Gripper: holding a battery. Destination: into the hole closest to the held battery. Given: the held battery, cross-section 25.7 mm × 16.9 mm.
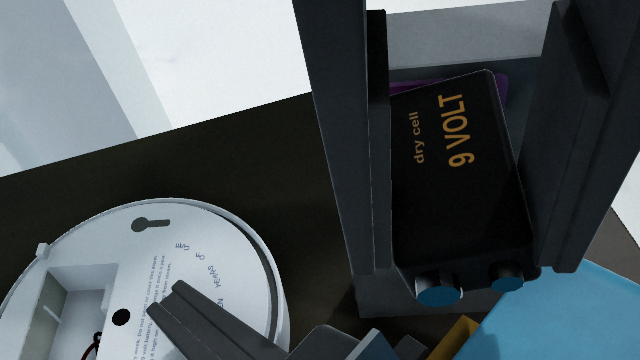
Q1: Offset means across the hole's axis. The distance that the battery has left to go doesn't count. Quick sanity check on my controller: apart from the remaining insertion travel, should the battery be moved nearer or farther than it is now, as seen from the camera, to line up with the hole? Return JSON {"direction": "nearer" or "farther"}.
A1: {"direction": "farther"}
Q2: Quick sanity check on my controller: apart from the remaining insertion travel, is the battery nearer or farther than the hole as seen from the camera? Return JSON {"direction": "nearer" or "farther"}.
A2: {"direction": "nearer"}
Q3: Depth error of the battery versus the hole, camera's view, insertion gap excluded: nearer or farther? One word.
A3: nearer
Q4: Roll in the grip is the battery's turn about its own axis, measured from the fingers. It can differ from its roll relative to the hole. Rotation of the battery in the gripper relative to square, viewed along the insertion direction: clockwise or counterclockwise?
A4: Counterclockwise
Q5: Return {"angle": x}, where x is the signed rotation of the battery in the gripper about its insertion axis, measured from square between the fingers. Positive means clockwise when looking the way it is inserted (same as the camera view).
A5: {"angle": -16}
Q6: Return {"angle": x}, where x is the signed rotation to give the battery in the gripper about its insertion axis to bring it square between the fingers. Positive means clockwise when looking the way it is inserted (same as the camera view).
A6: {"angle": 16}
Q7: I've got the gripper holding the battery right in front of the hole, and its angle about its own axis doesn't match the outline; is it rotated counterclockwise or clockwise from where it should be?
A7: It's rotated 15° counterclockwise from where it should be.
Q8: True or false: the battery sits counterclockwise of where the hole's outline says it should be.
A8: True.
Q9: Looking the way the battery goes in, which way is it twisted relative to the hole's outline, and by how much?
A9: Counterclockwise, 15°
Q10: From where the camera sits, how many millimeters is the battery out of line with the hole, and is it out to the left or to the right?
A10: 0.8 mm, to the right
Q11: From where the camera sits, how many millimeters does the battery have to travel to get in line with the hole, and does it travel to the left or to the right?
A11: 0.8 mm, to the left
